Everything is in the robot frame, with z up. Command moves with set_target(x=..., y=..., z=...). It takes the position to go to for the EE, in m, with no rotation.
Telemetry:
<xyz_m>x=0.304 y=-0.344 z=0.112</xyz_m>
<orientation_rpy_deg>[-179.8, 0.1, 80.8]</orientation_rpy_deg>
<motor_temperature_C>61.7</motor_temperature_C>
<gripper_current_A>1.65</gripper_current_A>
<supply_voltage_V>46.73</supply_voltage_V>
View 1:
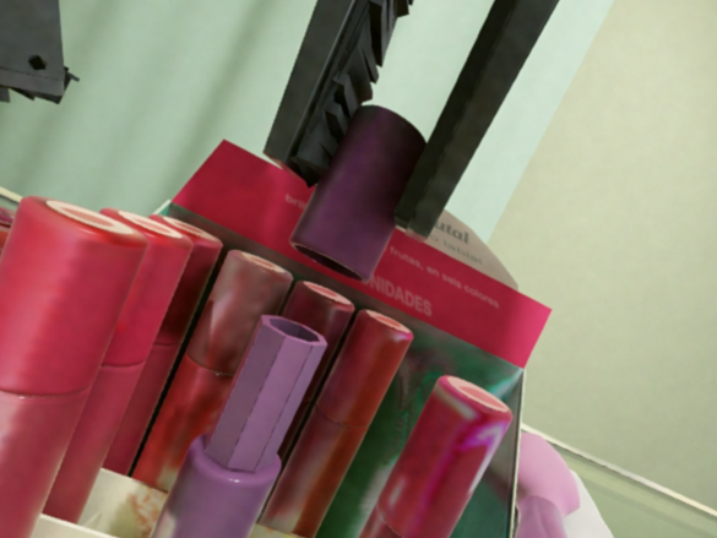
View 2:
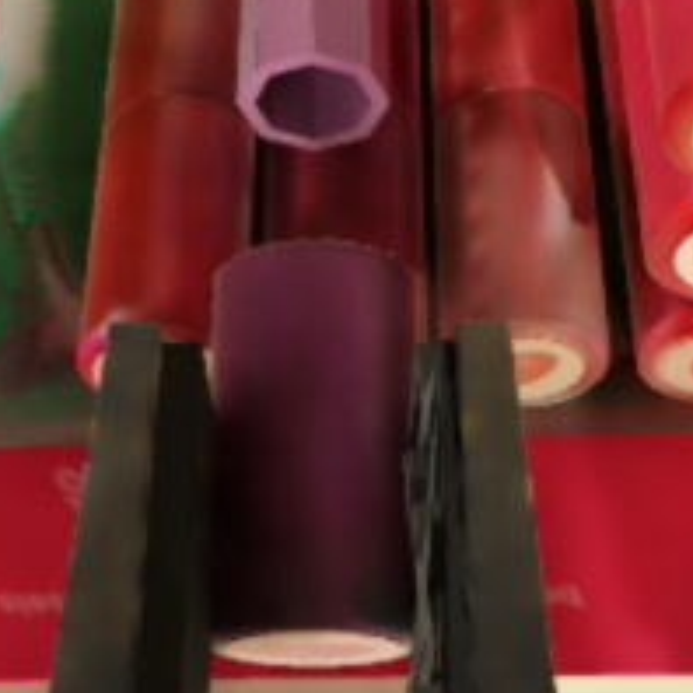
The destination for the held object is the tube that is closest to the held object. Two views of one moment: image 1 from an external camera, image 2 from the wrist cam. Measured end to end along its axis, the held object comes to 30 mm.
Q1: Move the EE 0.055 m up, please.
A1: set_target(x=0.304, y=-0.344, z=0.167)

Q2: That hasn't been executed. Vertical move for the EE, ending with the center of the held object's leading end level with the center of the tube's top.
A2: set_target(x=0.304, y=-0.344, z=0.099)
